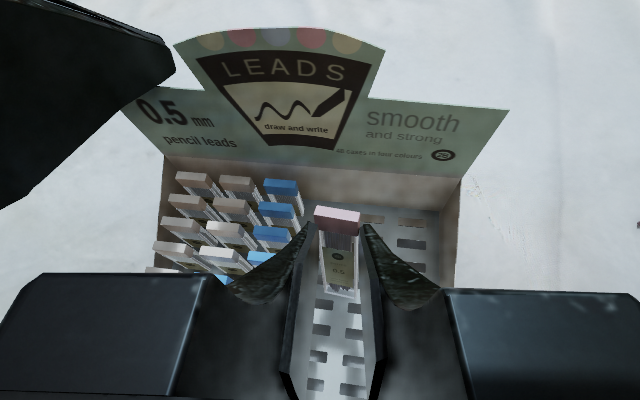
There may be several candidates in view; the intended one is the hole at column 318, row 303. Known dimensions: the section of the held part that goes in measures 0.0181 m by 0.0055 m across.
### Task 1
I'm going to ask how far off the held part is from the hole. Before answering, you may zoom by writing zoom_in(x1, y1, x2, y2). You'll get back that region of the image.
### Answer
zoom_in(280, 200, 410, 330)
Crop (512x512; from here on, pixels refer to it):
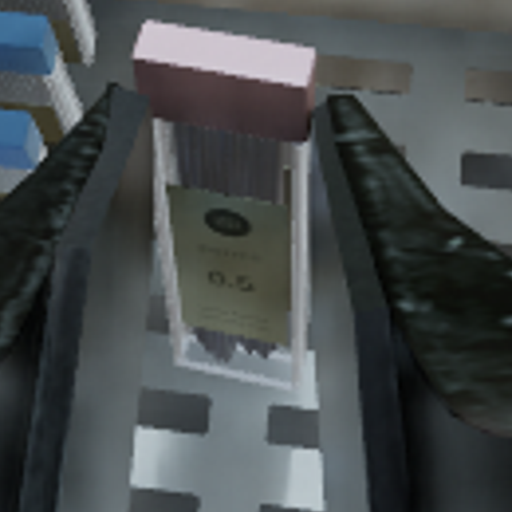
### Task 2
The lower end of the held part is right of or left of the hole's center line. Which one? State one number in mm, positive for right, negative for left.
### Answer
14
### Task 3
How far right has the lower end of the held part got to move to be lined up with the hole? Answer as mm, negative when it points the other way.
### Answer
-14
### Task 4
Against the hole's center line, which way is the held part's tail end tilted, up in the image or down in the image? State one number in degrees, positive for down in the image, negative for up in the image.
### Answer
-15
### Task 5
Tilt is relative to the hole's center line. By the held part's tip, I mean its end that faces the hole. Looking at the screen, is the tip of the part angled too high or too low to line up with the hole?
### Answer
Too low
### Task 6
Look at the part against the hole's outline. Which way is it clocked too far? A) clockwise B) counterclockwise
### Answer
A
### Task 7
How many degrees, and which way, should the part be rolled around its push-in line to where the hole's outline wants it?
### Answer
6° counterclockwise.
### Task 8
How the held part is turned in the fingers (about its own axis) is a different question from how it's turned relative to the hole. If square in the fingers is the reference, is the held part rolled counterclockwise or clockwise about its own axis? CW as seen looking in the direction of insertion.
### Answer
Clockwise
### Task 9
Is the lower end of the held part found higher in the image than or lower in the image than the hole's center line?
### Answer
Higher
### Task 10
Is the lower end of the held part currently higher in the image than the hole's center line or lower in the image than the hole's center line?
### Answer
Higher
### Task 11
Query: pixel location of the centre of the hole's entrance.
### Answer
[151, 408]
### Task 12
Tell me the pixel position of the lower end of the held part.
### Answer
[240, 363]
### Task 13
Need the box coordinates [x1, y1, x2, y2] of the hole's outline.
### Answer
[89, 380, 212, 436]
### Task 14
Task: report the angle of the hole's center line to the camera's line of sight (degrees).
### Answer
9
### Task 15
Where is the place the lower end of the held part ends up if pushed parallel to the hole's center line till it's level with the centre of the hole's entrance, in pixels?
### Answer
[242, 377]
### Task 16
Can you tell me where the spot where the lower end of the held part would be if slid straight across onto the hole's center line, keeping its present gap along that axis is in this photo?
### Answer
[143, 395]
